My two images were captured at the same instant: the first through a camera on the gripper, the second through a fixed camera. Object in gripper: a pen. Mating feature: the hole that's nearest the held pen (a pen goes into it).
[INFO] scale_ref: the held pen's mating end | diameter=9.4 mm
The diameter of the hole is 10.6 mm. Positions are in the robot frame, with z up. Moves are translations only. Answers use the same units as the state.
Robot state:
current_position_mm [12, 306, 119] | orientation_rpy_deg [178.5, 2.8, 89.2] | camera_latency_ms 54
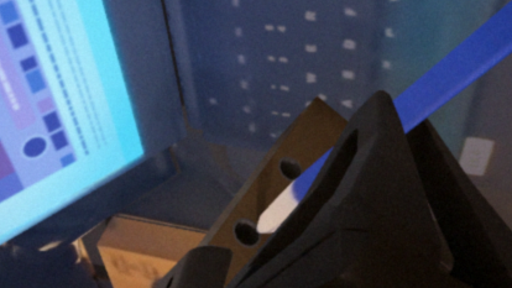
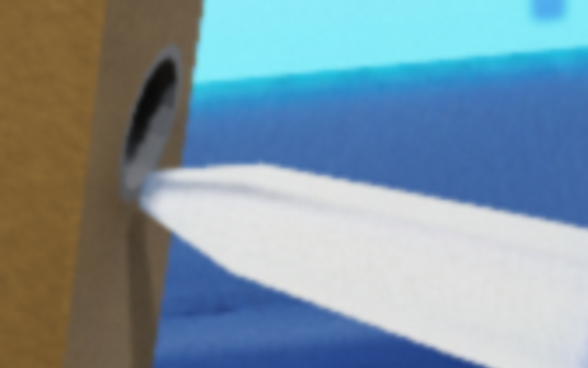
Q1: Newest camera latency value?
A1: 54 ms
